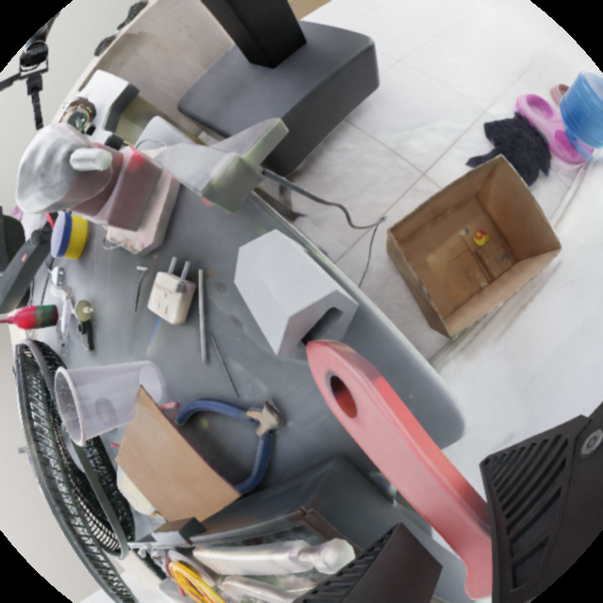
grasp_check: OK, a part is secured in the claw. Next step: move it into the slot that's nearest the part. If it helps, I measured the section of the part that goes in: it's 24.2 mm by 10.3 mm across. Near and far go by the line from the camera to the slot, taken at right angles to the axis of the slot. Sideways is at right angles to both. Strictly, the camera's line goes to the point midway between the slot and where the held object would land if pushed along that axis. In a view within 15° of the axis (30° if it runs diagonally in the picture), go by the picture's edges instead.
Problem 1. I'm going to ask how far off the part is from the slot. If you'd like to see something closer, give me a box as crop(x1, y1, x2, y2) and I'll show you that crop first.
crop(160, 200, 430, 470)
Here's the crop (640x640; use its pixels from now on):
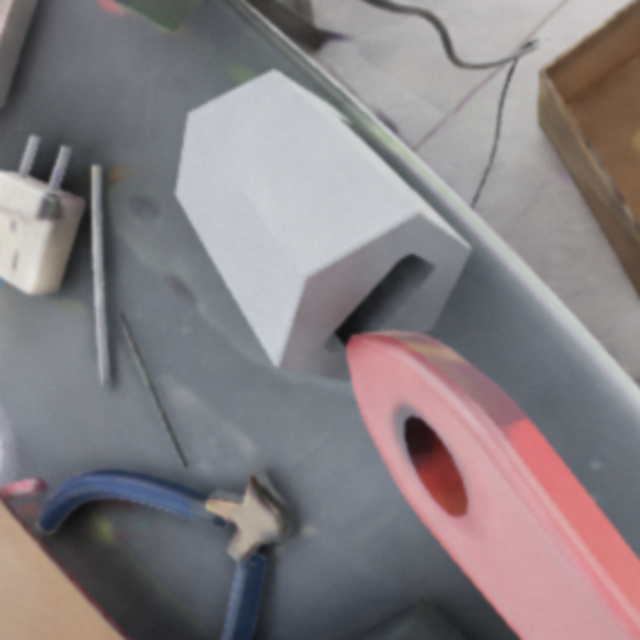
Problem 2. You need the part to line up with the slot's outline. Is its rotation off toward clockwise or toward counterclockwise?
It's off toward counterclockwise.
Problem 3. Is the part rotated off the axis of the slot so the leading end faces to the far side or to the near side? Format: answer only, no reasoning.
Far side
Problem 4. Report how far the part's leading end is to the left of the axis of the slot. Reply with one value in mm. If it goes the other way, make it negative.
6
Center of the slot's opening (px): [378, 307]
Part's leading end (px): [364, 337]
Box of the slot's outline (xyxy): [318, 250, 437, 357]
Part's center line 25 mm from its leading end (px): [441, 433]
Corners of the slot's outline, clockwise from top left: [408, 250], [437, 266], [352, 357], [318, 348]
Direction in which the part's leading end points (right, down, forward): [-0.49, -0.56, 0.67]
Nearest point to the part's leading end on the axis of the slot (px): [387, 318]
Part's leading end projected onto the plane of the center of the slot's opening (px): [356, 326]
